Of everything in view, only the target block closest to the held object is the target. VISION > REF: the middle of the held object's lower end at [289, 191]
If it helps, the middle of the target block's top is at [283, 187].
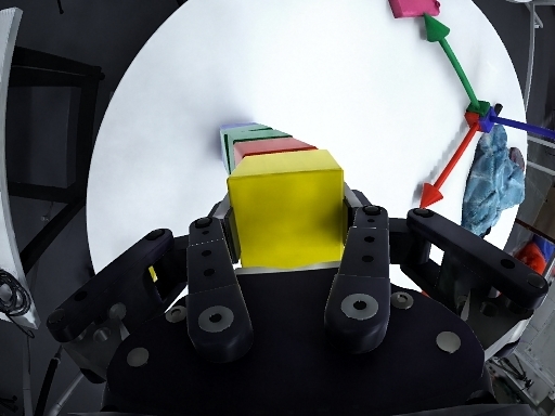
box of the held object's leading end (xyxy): [242, 148, 331, 231]
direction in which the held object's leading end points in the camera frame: [0.03, -0.38, 0.92]
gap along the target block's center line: 9.1 mm
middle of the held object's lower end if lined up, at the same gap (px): [288, 192]
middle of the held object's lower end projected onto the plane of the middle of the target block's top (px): [284, 187]

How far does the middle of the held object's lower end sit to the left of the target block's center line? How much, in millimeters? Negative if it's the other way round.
-0.6

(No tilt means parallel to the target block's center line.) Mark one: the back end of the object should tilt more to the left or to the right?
right

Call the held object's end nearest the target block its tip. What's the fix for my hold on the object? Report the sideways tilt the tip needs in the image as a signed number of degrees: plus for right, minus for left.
-17°

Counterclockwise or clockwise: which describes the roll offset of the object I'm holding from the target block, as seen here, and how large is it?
Counterclockwise, 3°.
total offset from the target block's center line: 0.6 mm
